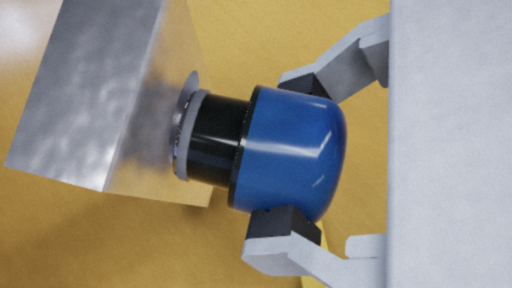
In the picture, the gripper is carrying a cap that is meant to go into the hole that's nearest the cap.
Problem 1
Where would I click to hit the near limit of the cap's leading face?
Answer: (176, 131)
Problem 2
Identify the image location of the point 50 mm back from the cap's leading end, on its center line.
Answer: (331, 167)
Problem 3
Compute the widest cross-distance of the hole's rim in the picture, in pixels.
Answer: 95 px
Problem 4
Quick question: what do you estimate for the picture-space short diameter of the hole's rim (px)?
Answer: 20 px
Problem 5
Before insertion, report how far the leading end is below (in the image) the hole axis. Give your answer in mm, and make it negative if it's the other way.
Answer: +5
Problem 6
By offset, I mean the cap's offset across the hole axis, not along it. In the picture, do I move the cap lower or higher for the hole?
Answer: Move it higher in the picture.
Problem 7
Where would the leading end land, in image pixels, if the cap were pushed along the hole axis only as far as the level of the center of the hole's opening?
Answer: (179, 131)
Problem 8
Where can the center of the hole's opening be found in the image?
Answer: (184, 117)
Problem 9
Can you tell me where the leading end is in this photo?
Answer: (186, 133)
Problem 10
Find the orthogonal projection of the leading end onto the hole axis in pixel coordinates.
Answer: (191, 118)
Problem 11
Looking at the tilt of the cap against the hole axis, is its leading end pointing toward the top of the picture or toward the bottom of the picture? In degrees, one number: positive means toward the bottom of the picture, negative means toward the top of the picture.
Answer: +1
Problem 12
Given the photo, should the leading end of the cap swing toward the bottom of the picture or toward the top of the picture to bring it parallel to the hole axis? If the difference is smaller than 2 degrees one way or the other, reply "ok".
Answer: ok
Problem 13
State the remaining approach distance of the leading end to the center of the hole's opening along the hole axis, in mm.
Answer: 2 mm
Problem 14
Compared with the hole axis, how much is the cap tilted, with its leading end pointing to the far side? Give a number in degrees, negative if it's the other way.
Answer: +1
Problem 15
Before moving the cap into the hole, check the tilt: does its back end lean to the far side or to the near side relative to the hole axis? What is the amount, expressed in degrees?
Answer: near side, 1 degree
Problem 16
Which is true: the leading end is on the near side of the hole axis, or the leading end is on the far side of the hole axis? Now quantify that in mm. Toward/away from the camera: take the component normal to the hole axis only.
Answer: near side, 2 mm
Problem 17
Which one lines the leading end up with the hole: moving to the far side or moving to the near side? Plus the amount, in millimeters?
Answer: far side, 2 mm
